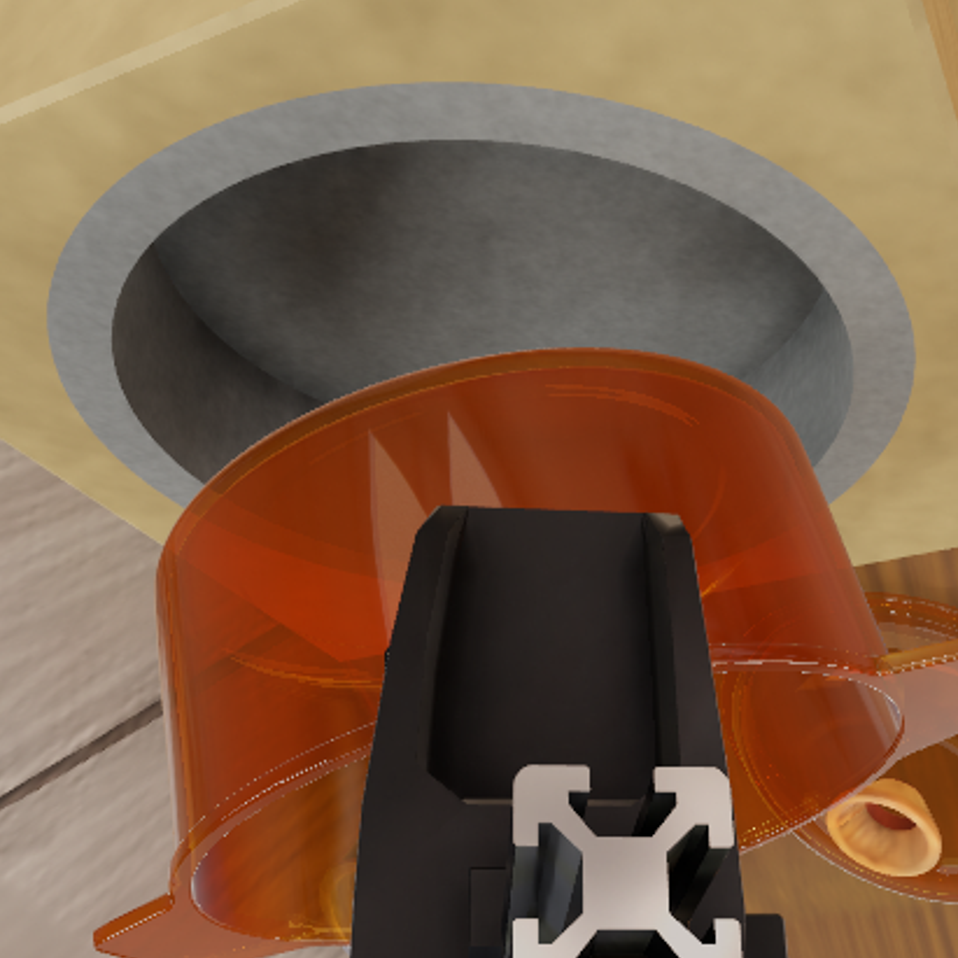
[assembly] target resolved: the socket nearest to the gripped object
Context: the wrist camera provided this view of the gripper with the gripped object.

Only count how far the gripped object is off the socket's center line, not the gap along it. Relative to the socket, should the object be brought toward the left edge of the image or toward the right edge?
It should be brought toward the left edge.
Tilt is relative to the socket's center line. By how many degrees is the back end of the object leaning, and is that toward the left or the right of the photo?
15°, toward the right.
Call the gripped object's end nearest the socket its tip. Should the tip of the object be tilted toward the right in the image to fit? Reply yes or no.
yes
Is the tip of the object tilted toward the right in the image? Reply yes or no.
no
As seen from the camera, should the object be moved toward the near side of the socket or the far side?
near
